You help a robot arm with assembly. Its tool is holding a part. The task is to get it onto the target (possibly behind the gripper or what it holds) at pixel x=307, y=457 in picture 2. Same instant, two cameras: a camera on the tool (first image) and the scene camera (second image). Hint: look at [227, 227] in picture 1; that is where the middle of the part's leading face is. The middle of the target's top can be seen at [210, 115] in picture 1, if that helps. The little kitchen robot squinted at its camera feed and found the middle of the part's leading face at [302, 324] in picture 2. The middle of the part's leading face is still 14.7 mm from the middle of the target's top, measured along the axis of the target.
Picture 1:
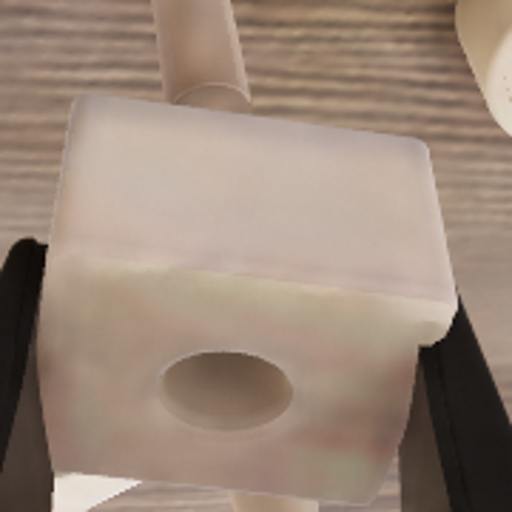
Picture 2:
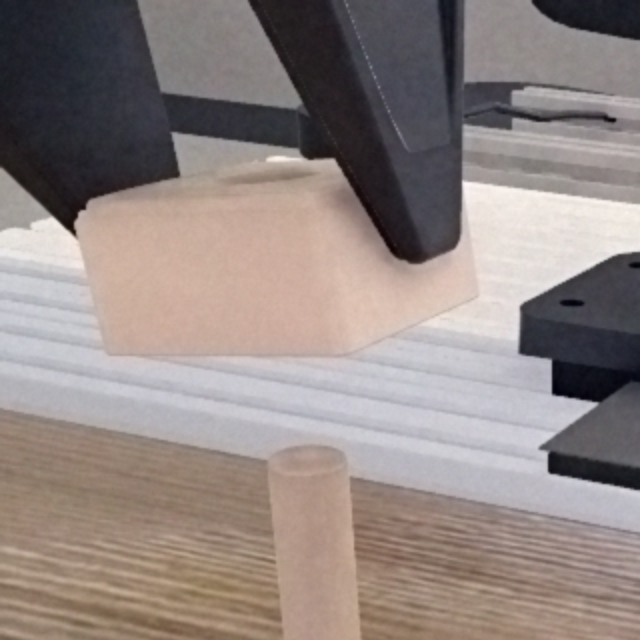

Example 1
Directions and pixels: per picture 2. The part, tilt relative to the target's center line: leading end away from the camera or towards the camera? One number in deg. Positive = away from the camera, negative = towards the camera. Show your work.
Leading end at [302, 324]
10 mm back along its center line: [284, 231]
If it were straight, that would be at [294, 232]
The difference has a component of 2.5 px away from the camera
At about 2.3 px/mm, that's 2.5 / 2.3 = 1.1 mm
Its back end leans asin(1.1 / 10) = 6° that way, so its leading end points towards the camera
Answer: -6

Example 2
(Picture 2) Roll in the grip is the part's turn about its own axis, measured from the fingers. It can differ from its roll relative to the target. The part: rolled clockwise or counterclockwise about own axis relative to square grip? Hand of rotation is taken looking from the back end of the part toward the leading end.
clockwise

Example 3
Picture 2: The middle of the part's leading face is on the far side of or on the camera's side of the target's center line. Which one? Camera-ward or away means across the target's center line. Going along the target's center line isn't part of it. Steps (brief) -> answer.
Picture 2: leading end at [302, 324], target at [307, 457]
Picture 1: leading end at [227, 227], target at [210, 115]
Let g be the gap along the axis, d the offset away from picture 2's camera, and s the offset to the right in picture 2
s ≈ 0.5 mm
In picture 2 it looks 14.4 mm out along the axis: 0.93 g + 0.37 d = 14.4
In picture 1 it looks 9.7 mm out along the axis: 0.75 g - 0.62 d - 0.23 s = 9.7
Solving: g = 14.7 mm, d = 2.0 mm
Answer: far side
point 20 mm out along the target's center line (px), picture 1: [240, 293]
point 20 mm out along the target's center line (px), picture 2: [293, 281]
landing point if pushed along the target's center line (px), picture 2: [312, 450]
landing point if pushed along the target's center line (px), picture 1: [206, 102]
